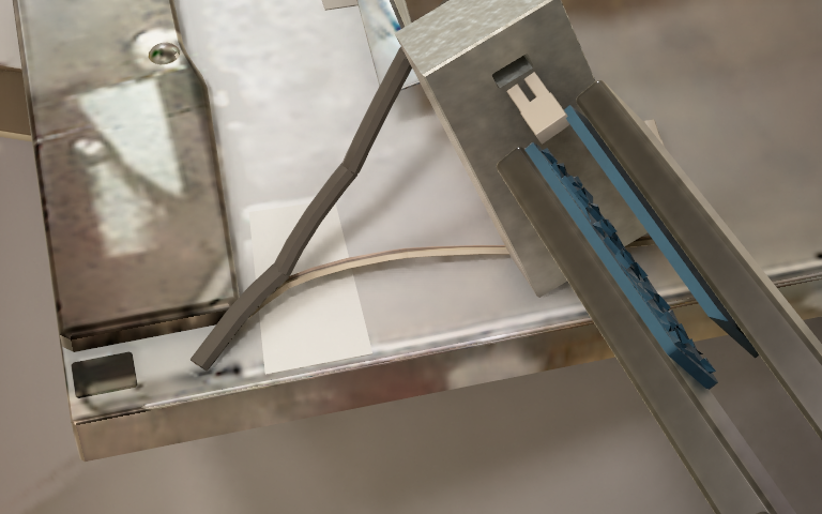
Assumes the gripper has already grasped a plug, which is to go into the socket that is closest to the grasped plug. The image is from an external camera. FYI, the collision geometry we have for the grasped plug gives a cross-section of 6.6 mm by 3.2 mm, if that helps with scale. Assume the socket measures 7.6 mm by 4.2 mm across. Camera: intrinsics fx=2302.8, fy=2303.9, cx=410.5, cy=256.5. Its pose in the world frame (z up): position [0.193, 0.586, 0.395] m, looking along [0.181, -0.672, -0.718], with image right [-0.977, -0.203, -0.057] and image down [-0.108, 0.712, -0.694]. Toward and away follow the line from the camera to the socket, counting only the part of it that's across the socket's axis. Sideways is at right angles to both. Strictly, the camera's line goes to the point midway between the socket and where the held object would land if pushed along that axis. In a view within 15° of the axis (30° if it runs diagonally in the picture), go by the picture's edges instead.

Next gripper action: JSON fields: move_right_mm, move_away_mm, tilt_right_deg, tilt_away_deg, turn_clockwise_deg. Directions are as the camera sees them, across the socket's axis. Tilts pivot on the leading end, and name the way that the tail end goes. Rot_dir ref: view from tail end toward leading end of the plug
{"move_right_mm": 0.0, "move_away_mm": -2.6, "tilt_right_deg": 0, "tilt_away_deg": 1, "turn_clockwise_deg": 6}
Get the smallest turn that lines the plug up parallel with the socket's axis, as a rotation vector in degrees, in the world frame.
[-1, 0, 1]
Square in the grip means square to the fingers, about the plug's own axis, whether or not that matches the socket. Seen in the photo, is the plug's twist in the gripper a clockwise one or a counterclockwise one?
It's a clockwise twist.
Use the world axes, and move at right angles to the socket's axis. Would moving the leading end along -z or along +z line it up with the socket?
+z
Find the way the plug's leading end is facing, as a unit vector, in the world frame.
[0.56, -0.83, -0.01]
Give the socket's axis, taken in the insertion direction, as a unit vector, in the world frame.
[0.58, -0.82, 0.00]
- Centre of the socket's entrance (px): (512, 70)
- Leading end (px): (523, 85)
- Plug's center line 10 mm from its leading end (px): (546, 118)
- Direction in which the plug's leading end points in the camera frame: [-0.38, -0.64, 0.67]
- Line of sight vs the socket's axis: 46.7°
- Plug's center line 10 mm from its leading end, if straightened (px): (547, 119)
